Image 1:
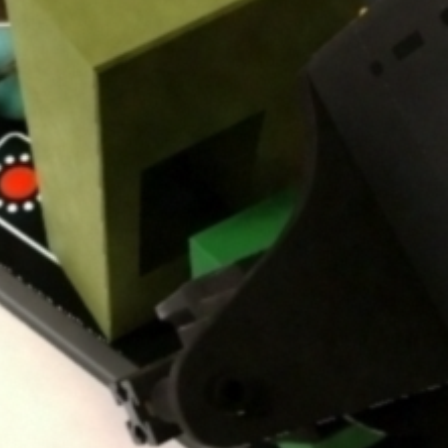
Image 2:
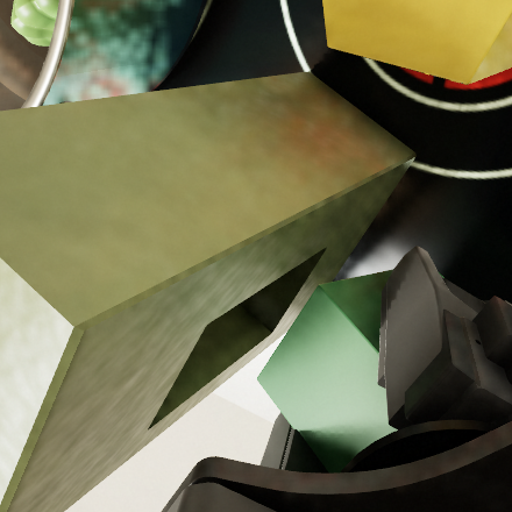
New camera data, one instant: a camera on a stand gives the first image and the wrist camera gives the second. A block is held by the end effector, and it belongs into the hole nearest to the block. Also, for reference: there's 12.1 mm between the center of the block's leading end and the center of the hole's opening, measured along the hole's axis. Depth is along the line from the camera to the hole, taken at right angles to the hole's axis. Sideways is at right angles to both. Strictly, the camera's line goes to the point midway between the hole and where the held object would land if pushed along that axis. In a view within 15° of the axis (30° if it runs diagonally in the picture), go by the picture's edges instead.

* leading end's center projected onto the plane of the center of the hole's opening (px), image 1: (209, 236)
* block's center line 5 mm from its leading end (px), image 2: (363, 332)
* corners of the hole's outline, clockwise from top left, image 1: (140, 171), (266, 108), (240, 224), (139, 277)
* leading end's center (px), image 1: (242, 276)
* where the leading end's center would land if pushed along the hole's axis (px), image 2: (304, 278)
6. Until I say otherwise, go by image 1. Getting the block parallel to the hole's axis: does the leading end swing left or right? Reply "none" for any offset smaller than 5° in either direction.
right
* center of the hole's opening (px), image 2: (245, 330)
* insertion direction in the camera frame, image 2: [-0.77, -0.62, 0.18]
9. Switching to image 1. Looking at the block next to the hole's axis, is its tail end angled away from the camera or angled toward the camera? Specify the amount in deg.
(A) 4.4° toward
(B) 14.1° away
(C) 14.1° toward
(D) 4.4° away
C
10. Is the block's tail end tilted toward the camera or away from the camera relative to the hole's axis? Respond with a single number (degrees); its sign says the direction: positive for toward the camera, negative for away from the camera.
14.1
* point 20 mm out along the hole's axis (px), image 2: (325, 399)
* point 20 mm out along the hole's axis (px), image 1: (257, 272)
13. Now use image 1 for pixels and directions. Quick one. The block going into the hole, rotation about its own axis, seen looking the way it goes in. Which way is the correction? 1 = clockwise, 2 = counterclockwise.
2
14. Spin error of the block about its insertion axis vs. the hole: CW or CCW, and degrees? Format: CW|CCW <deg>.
CW 2.9
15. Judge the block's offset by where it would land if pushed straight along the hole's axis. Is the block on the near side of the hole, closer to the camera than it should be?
No
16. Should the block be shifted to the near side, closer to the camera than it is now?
Yes
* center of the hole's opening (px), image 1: (196, 200)
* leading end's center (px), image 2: (348, 315)
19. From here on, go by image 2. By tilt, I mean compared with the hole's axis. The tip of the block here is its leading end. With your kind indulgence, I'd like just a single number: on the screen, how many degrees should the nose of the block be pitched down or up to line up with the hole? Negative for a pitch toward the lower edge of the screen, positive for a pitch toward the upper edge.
-8.8°
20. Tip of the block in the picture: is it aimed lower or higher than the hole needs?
higher
